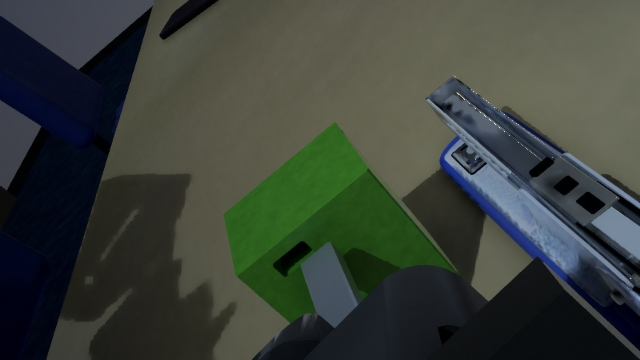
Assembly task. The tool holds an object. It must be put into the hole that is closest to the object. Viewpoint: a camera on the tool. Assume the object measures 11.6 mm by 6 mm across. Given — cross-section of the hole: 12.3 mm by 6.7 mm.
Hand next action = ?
Move the object 7 mm to the left. Then push it straight in.
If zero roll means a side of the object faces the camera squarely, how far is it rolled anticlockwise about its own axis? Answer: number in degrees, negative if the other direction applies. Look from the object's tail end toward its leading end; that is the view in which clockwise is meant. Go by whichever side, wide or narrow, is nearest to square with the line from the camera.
21
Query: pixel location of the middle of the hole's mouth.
x=293, y=259
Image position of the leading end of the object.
x=320, y=258
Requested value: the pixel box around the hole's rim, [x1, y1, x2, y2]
[271, 239, 316, 277]
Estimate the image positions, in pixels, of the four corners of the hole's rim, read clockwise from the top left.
x=271, y=265, x=302, y=239, x=316, y=253, x=285, y=277
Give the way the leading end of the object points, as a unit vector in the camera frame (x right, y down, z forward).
[-0.22, -0.44, 0.87]
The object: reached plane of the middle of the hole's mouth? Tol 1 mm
no
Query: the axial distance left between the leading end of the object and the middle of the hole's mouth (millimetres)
5 mm
